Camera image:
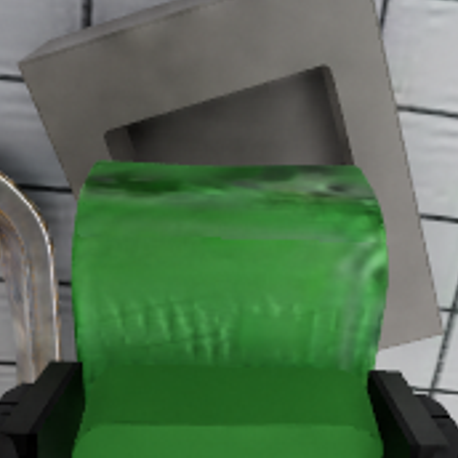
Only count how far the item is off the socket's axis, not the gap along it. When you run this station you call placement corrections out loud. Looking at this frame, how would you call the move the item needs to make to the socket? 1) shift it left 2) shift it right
2
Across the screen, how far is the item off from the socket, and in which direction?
6.9 mm to the left
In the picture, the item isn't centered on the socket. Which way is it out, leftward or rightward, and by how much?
Leftward, 6.9 mm
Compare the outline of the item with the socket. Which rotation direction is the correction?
Counterclockwise
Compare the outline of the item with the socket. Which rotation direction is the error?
Clockwise
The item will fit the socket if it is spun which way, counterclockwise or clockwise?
counterclockwise
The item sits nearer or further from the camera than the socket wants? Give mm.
Further, 6.4 mm.
